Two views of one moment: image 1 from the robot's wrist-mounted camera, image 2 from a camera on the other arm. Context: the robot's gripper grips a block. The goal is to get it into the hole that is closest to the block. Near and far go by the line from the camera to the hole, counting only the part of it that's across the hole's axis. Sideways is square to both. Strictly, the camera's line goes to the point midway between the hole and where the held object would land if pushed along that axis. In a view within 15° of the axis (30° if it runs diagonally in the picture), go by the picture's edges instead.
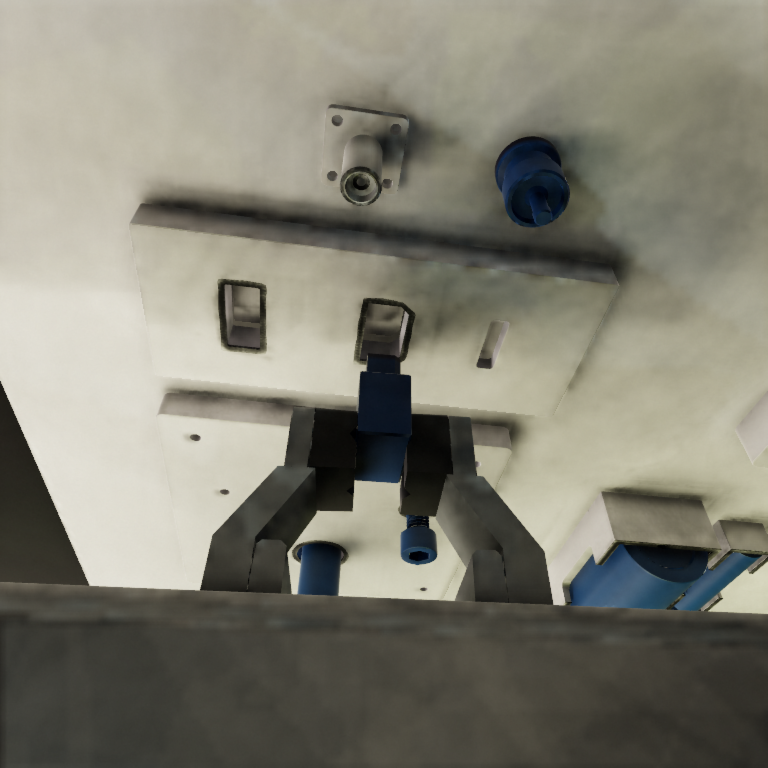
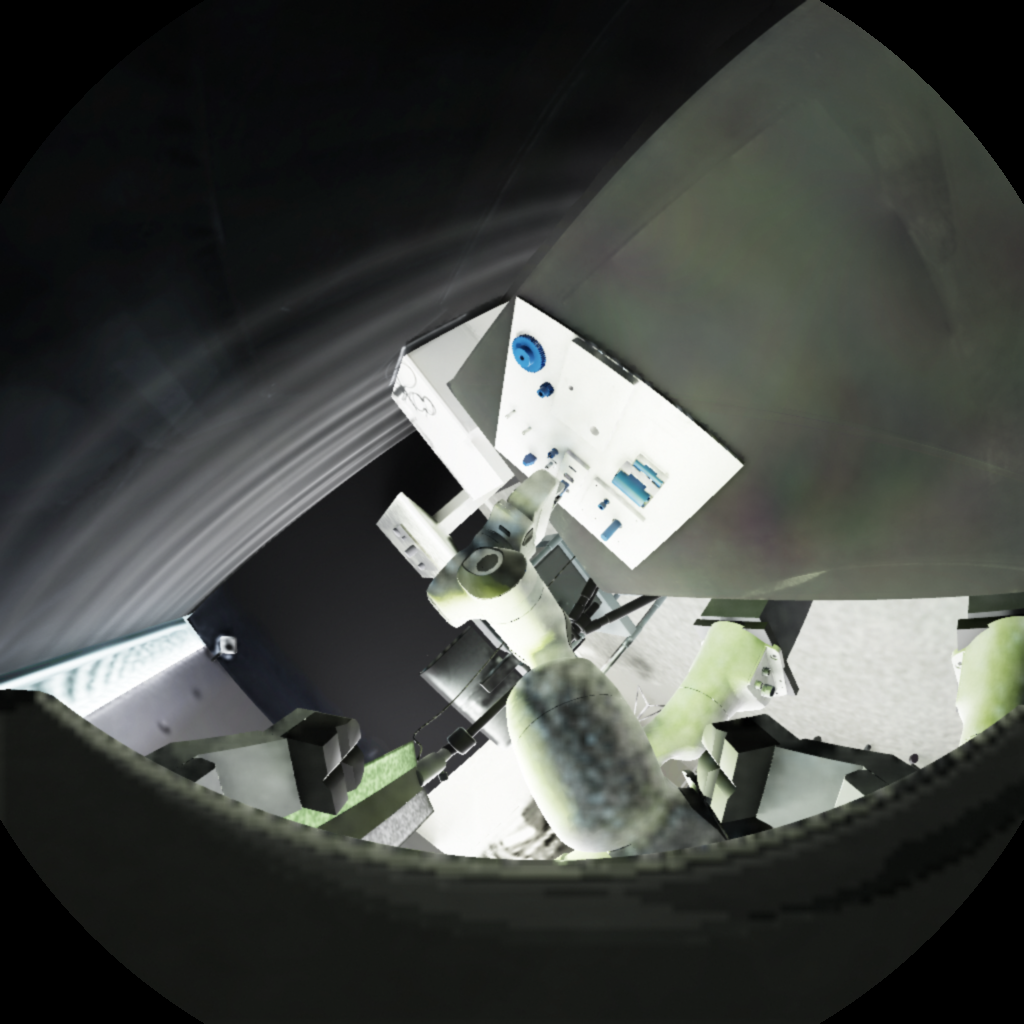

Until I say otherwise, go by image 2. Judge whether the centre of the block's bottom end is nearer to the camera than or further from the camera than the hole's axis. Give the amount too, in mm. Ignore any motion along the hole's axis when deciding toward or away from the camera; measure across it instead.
nearer, 0.4 mm
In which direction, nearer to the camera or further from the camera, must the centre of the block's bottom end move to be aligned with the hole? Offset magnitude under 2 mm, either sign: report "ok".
ok
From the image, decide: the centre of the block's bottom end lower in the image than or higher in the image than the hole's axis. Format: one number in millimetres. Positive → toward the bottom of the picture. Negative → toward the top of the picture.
2.7
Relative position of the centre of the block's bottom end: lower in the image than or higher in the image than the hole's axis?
lower
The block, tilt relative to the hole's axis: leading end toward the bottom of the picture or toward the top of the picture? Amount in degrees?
up, 6 deg
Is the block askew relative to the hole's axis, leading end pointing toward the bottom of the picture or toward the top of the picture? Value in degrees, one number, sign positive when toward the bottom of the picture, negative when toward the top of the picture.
-6
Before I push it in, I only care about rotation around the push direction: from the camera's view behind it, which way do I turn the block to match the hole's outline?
Clockwise
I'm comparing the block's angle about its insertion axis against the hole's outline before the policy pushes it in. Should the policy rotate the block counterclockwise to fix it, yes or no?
No.
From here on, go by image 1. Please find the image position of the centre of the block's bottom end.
[381, 375]
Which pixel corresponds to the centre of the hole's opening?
[384, 335]
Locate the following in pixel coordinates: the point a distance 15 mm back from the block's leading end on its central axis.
[379, 424]
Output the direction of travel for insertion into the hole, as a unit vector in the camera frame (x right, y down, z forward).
[0.01, -0.71, 0.70]
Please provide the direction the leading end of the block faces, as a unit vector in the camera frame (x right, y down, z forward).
[0.02, -0.78, 0.62]
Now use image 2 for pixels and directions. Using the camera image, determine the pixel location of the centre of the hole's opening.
[569, 477]
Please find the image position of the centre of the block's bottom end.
[565, 482]
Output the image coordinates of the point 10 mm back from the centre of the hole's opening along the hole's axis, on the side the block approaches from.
[565, 481]
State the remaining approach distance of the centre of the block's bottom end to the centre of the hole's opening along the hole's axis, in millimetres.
12.3 mm
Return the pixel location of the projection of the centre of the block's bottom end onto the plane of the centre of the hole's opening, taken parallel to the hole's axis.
[570, 478]
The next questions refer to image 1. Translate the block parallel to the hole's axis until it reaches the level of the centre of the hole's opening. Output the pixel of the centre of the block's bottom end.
[381, 342]
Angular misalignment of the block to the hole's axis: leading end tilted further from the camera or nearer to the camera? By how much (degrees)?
nearer, 6 deg
